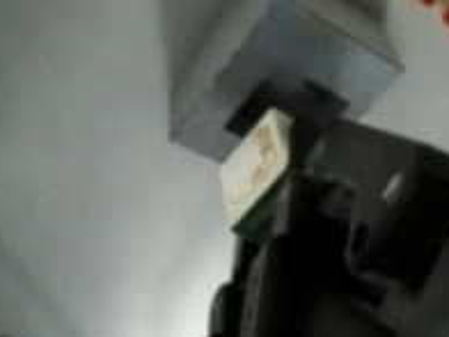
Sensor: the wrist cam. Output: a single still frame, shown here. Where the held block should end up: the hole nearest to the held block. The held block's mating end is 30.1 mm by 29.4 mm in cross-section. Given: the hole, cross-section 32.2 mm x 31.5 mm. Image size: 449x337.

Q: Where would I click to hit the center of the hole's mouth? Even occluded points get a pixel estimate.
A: (287, 115)
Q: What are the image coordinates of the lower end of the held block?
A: (279, 156)
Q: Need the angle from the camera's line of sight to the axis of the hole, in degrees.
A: 37
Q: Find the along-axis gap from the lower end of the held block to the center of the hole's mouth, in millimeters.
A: 10.0
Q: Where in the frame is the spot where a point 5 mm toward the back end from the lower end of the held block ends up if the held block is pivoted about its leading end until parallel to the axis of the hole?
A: (280, 165)
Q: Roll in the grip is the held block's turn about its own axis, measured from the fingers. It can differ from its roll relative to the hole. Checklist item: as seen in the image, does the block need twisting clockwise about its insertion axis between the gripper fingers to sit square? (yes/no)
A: No
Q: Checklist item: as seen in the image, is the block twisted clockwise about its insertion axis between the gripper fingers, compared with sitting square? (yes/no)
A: Yes
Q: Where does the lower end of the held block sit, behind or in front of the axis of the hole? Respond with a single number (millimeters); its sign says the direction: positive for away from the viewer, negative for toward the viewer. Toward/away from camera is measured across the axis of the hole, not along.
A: 8.4
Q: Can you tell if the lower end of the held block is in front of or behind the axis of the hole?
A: behind
